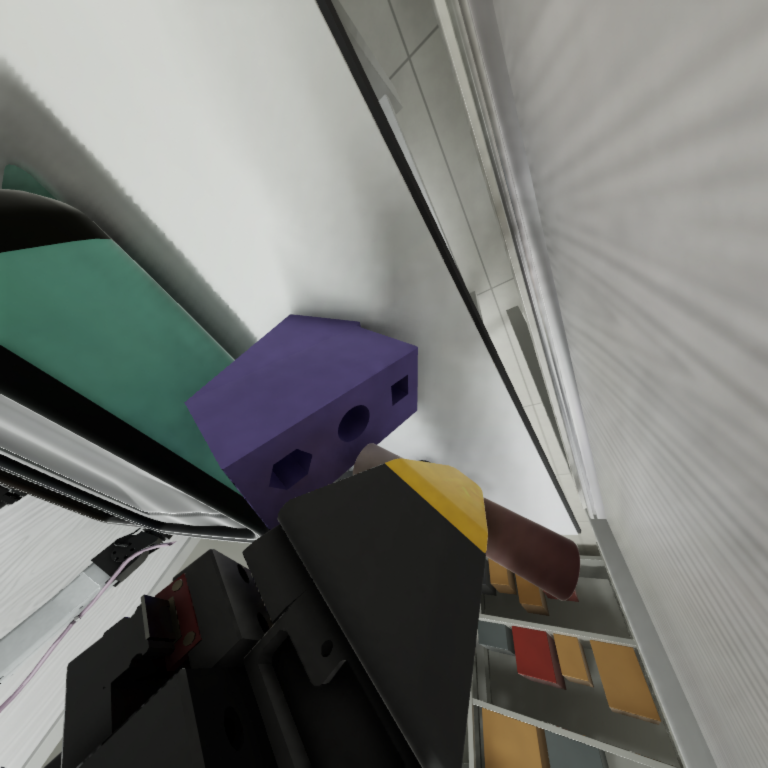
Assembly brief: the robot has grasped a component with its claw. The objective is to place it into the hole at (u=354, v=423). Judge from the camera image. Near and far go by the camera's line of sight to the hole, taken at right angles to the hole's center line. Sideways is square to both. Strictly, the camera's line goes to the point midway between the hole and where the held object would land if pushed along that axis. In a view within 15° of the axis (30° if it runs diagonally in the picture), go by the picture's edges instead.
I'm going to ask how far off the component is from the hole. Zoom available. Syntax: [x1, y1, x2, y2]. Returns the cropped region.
[290, 380, 430, 520]
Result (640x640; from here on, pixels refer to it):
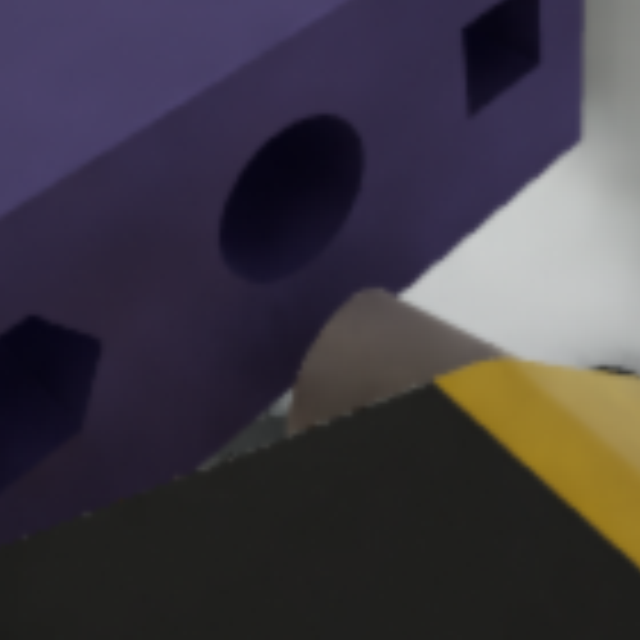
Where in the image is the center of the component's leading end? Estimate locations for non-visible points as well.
[336, 368]
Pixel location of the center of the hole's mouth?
[295, 199]
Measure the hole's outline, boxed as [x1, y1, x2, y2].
[219, 114, 363, 283]
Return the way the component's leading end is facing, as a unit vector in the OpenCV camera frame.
[-0.85, -0.31, 0.42]
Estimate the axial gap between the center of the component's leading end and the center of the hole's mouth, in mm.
9.0
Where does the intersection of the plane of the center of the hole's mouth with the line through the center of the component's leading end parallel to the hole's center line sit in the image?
[284, 325]
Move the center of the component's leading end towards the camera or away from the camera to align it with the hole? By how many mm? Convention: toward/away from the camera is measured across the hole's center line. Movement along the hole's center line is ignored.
12.9 mm towards
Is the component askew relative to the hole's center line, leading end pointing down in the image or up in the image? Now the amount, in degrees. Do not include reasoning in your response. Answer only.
10° down
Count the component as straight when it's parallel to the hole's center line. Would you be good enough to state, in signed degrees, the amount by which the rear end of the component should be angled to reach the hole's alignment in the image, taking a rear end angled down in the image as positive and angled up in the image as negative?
+10°
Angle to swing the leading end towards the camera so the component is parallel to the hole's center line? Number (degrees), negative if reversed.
-9
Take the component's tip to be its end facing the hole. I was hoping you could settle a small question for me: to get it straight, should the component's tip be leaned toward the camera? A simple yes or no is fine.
No
